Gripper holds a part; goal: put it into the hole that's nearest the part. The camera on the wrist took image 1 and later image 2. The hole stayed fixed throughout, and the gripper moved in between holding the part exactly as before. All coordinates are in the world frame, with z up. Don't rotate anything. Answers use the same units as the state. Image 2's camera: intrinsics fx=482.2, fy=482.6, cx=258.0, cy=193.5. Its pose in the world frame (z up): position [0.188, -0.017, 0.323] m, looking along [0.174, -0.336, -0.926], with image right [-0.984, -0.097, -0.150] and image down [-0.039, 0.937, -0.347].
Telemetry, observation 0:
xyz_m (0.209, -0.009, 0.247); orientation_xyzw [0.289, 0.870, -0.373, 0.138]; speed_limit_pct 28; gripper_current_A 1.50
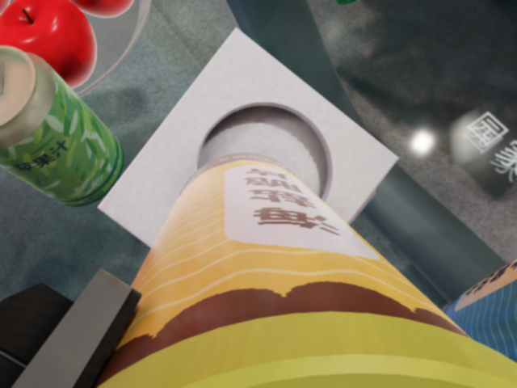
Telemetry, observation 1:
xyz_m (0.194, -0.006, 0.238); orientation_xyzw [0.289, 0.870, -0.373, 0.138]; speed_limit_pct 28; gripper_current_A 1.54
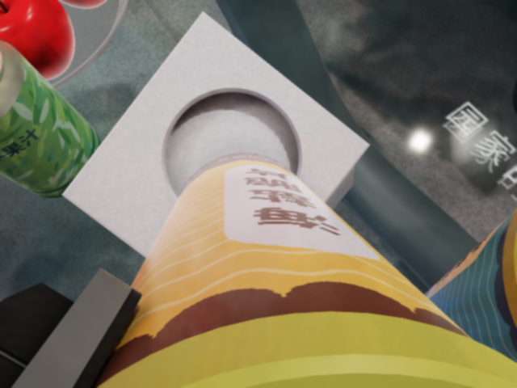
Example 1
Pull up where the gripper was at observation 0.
(0.209, -0.009, 0.247)
